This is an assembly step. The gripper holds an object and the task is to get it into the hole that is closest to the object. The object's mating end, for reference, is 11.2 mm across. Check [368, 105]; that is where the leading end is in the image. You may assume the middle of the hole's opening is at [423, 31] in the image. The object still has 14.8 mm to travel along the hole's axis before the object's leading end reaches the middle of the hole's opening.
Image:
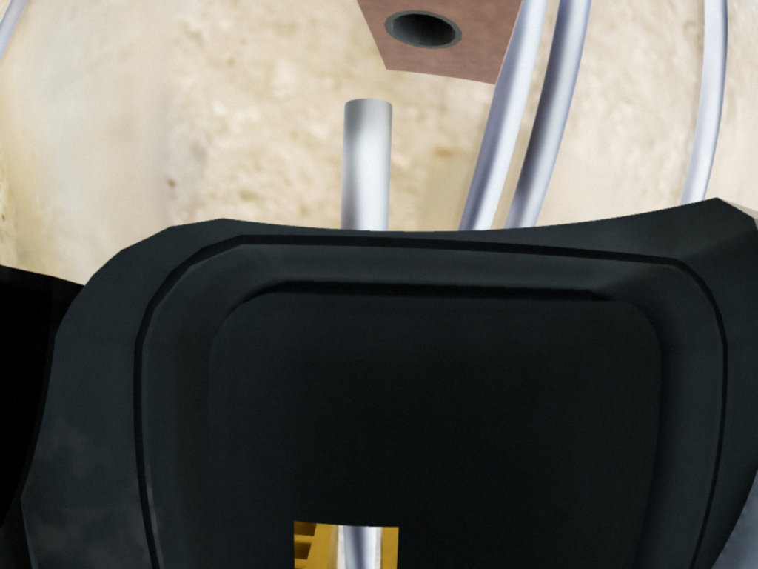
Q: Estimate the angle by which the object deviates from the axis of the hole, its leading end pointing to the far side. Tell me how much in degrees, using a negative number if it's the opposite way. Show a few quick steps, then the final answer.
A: If it were straight, the object would be seen about 73° from end-on
It's seen about 73° from end-on
Its rear end leans 73 - 73 = 0°
=> 0
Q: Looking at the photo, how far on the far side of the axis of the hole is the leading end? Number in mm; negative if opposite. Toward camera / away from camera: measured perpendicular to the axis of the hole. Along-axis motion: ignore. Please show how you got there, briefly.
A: Leading end at [368, 105], hole at [423, 31]
Gap along the axis ≈ 14.8 mm
Pushed straight in, it lands at [378, 52]
Its miss has a component of 28.6 px to the far side
Scale that way ≈ 1.95 px/mm
Offset = 28.6 / 1.95 = 14.7 mm
=> 14.7
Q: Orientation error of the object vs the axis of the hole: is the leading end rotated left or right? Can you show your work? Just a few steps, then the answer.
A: Leading end at [368, 105]
50 mm back along its center line: [362, 311]
If it were straight, that would be at [334, 309]
The difference has a component of 27.6 px right
At about 4.09 px/mm, that's 27.6 / 4.09 = 6.7 mm
Its rear end leans asin(6.7 / 50) = 8° that way, so its leading end points left
=> left
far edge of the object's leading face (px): [368, 111]
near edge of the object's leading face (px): [368, 98]
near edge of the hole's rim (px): [428, 14]
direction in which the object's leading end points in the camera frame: [0.03, -0.98, -0.20]
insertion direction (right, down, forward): [0.17, -0.97, -0.18]
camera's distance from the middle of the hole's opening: 8.1 cm
